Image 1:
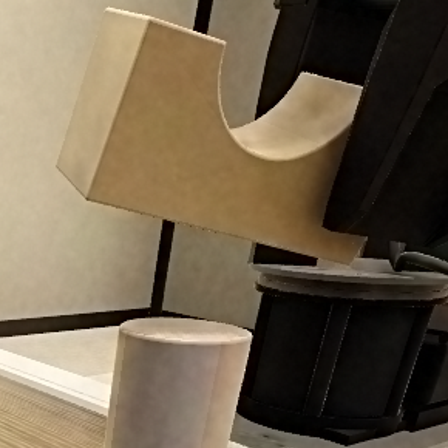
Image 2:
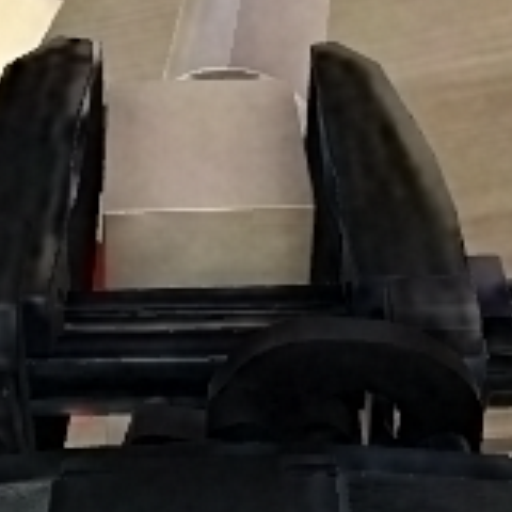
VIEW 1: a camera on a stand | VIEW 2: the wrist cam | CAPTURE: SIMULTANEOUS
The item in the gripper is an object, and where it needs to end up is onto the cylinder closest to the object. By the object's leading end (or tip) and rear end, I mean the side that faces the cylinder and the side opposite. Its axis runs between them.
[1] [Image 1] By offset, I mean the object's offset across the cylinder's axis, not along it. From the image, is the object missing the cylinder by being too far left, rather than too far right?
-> Yes
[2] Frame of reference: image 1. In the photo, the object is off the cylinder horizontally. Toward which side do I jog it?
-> The right side
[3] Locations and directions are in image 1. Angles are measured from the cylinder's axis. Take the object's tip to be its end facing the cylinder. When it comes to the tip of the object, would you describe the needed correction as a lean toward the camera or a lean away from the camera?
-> Toward
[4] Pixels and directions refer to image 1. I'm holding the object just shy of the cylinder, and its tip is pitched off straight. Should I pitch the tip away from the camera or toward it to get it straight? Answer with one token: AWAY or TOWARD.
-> TOWARD
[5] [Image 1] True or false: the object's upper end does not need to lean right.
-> true
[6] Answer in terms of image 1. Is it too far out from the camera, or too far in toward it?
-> Too far out from the camera, 2.6 mm.
